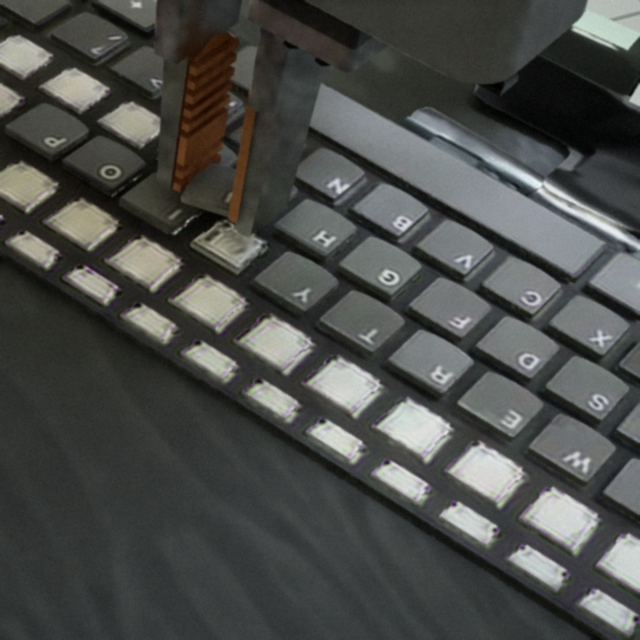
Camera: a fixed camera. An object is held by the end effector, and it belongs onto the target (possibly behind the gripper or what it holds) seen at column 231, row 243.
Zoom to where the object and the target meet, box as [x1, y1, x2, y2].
[110, 120, 310, 320]
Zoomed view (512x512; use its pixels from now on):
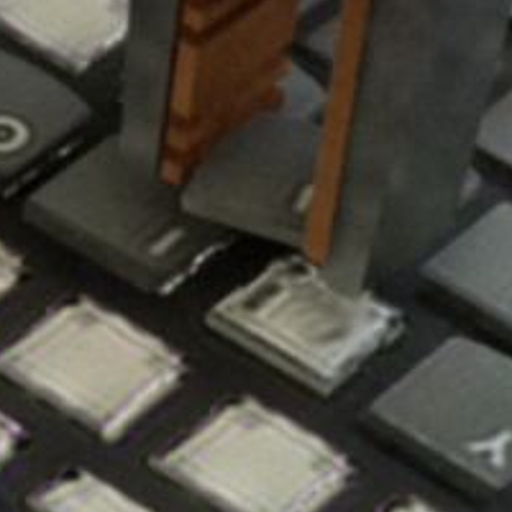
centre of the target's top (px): (309, 315)
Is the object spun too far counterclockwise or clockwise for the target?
Counterclockwise
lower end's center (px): (285, 185)
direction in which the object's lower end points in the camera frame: [-0.15, 0.72, 0.68]
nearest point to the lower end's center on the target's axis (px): (321, 251)
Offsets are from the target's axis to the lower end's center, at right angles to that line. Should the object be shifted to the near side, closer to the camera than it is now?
Yes
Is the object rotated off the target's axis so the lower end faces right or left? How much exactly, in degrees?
1 degree right
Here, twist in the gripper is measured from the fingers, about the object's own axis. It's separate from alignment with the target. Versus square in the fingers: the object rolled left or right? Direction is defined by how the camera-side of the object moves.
right
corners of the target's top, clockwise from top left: (206, 313), (293, 245), (412, 316), (327, 386)
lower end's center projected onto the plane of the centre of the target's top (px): (275, 249)
